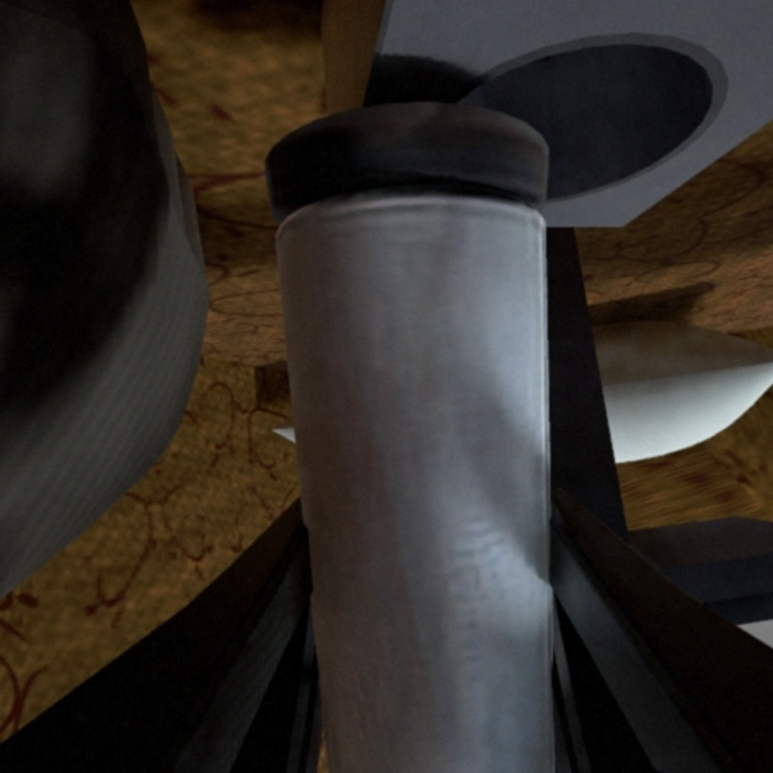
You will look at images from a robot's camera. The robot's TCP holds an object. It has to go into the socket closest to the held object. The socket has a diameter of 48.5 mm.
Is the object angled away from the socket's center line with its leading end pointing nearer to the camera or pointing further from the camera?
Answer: nearer
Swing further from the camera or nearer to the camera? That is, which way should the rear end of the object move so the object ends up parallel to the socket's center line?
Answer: nearer
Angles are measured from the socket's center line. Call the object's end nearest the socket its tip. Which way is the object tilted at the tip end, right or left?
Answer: Right
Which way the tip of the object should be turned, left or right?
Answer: It should be turned to the left.
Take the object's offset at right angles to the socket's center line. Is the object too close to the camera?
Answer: Yes.
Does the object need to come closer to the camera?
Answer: No.
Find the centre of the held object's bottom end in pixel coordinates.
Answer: (407, 173)
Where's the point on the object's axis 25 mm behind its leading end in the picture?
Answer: (416, 319)
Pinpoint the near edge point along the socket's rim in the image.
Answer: (572, 49)
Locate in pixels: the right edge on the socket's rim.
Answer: (707, 114)
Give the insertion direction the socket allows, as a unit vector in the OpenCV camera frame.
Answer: [-0.10, -0.97, 0.23]
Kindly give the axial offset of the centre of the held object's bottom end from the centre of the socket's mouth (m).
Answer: 0.0051 m
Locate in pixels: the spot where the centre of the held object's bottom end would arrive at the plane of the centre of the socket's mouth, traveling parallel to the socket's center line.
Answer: (404, 146)
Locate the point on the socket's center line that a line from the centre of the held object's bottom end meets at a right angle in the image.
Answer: (566, 167)
